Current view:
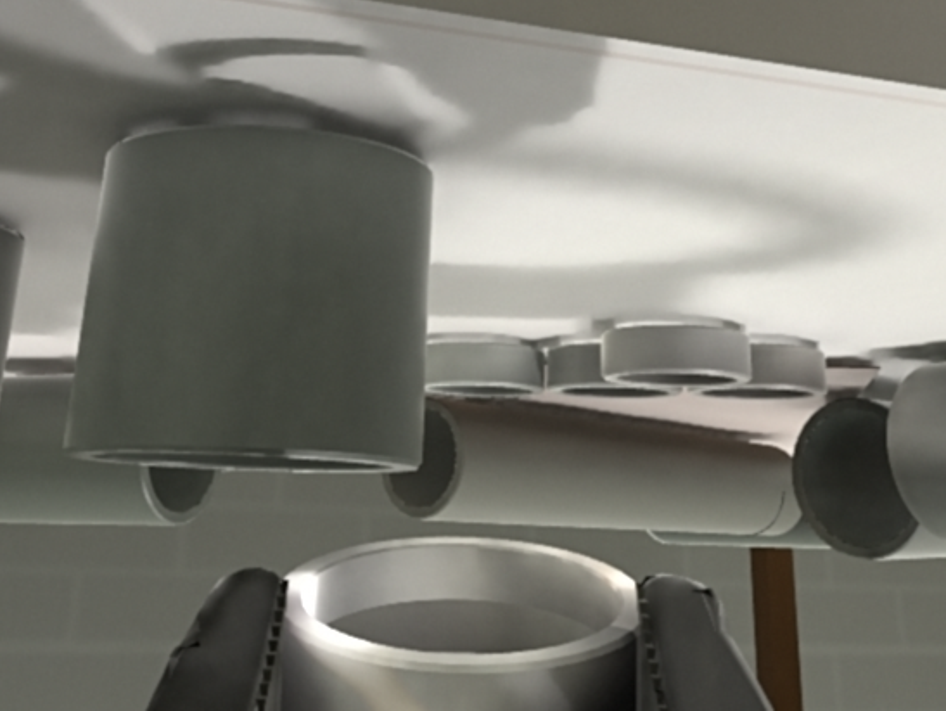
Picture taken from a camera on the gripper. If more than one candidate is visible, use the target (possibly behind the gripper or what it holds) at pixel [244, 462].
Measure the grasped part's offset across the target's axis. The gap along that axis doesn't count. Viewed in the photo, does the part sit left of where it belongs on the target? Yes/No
No
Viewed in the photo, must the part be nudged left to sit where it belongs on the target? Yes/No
Yes
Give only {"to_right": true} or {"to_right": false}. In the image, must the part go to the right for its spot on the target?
{"to_right": false}
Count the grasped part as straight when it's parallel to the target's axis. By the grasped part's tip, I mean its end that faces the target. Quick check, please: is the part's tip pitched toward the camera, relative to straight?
Yes
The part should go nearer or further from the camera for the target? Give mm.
Further, 3 mm.
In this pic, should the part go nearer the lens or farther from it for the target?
Farther
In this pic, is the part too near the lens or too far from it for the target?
Too near
